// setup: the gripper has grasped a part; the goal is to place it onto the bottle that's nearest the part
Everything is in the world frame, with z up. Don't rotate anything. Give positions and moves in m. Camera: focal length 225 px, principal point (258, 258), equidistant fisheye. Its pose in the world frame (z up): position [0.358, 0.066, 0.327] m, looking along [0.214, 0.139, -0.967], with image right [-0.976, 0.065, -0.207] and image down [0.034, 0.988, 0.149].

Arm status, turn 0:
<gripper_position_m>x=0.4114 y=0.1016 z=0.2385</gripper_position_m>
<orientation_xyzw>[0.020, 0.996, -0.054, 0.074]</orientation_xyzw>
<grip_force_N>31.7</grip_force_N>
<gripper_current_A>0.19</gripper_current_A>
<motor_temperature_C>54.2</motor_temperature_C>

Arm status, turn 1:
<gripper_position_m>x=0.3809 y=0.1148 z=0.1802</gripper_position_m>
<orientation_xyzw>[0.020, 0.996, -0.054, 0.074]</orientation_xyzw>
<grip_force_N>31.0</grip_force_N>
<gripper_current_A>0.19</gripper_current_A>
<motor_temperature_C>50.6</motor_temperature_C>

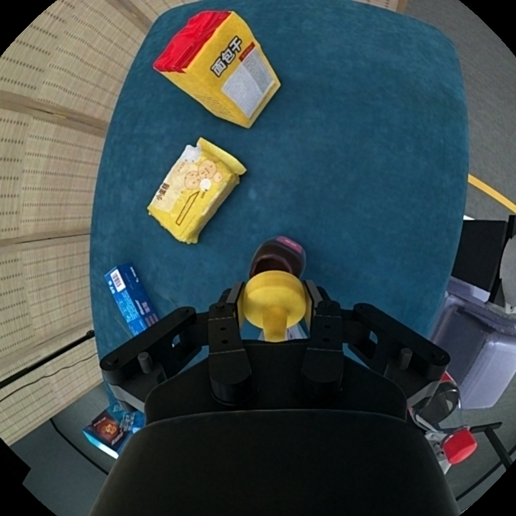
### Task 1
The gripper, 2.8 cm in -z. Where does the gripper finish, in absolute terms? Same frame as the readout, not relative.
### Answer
x=0.3809 y=0.1148 z=0.1522
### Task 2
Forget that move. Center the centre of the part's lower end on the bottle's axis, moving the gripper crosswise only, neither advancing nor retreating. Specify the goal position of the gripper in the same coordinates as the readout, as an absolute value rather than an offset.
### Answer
x=0.3888 y=0.1106 z=0.1802
